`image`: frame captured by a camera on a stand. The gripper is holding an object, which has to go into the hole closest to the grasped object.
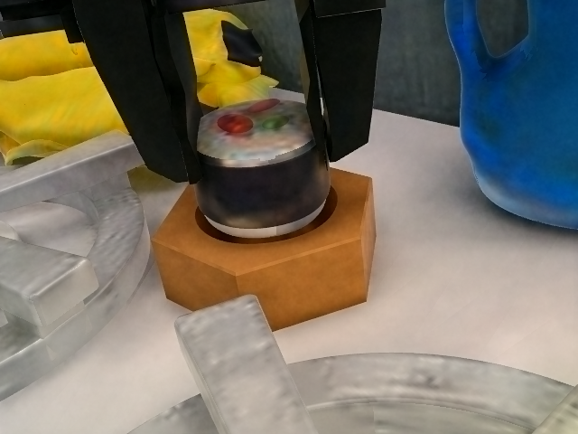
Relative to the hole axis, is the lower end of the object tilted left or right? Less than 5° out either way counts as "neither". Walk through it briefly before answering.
Lower end at x=264, y=206
20 mm back along its center line: x=253, y=137
If it were straight, that would be at x=253, y=134
The difference has a component of 0.2 px right
At about 4.14 px/mm, that's 0.2 / 4.14 = 0.0 mm
Its upper end leans asin(0.0 / 20) = 0° that way
Answer: neither
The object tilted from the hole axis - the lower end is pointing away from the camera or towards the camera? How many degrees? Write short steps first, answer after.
Lower end at x=264, y=206
20 mm back along its center line: x=253, y=137
If it were straight, that would be at x=253, y=134
The difference has a component of 2.1 px towards the camera
At about 1.58 px/mm, that's 2.1 / 1.58 = 1.3 mm
Its upper end leans asin(1.3 / 20) = 4° that way, so its lower end points away from the camera
Answer: away, 4°
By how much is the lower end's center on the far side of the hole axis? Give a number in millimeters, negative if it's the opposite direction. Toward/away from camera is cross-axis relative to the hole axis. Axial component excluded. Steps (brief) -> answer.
Lower end at x=264, y=206, hole at x=265, y=206
Gap along the axis ≈ 1.6 mm
Pushed straight in, it lands at x=265, y=212
Its miss has a component of 6.1 px towards the camera
Scale that way ≈ 1.84 px/mm
Offset = 6.1 / 1.84 = 3.3 mm
Answer: -3.3
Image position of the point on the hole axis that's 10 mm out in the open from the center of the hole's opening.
x=259, y=171
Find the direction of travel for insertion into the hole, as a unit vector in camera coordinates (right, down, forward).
[0.13, 0.86, 0.49]
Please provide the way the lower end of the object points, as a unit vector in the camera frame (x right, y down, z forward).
[0.12, 0.83, 0.55]
